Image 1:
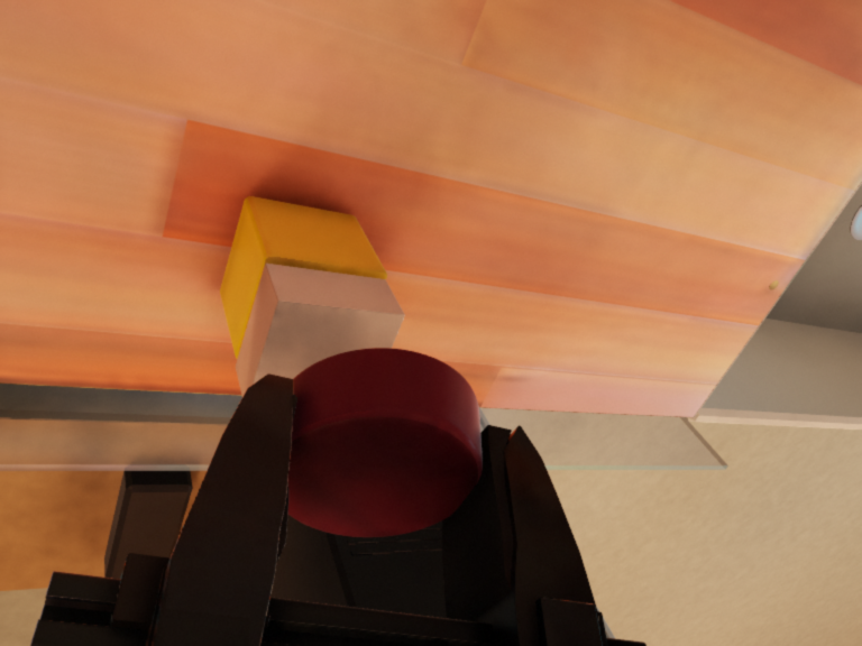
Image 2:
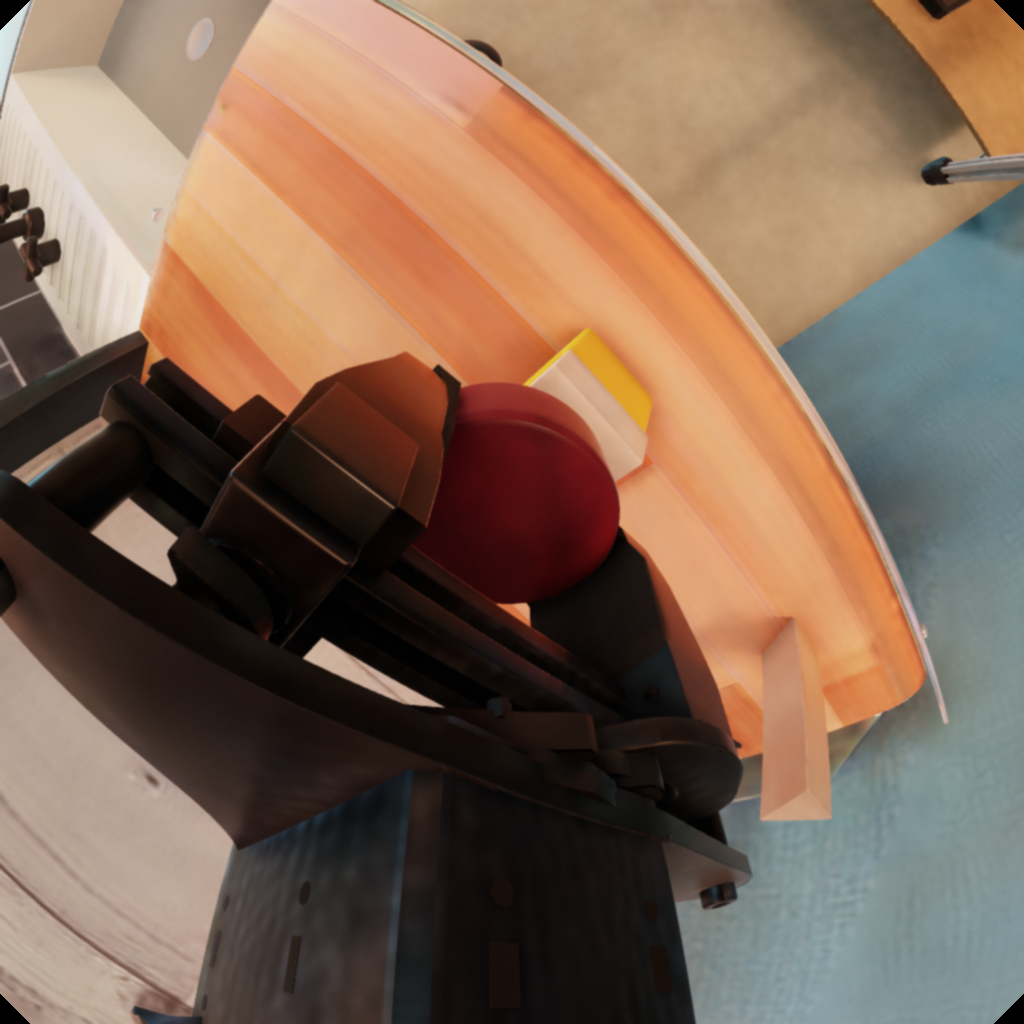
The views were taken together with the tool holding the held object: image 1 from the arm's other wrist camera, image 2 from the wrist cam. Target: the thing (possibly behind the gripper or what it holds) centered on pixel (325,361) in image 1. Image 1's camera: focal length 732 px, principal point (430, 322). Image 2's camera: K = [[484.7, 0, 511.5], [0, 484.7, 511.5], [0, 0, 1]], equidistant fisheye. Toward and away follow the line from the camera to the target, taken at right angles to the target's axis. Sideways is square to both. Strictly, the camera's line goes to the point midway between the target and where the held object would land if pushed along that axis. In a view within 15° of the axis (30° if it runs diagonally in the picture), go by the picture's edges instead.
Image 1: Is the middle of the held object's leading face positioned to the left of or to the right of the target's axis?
Right

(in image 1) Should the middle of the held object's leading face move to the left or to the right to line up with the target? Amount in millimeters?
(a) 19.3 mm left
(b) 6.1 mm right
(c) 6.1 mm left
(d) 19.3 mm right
c

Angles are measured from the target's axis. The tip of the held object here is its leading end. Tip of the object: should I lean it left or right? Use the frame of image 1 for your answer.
Left.

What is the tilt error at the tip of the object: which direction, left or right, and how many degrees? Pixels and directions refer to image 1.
Right, 16.6°

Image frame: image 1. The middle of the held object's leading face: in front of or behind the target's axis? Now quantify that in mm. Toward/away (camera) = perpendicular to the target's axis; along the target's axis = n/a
Behind, 1.6 mm

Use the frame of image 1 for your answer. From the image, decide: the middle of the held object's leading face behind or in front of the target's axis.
Behind

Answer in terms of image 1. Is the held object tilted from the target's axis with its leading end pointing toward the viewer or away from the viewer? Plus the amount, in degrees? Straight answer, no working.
Toward, 1.5°

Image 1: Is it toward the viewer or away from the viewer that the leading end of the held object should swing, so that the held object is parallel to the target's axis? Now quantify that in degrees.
Away, 1.5°
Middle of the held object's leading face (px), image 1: (378, 414)
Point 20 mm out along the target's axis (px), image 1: (349, 424)
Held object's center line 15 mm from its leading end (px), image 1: (379, 477)
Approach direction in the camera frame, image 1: [-0.34, -0.59, 0.73]
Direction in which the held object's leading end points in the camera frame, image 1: [-0.07, -0.69, 0.72]
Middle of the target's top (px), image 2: (553, 451)
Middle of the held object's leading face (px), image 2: (500, 477)
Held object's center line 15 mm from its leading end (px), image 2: (494, 523)
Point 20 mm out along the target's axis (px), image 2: (526, 496)
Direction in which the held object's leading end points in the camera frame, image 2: [0.05, -0.58, 0.81]
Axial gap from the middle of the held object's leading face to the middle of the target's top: 19.0 mm
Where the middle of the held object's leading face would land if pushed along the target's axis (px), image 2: (529, 437)
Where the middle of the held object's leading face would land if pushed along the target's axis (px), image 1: (353, 356)
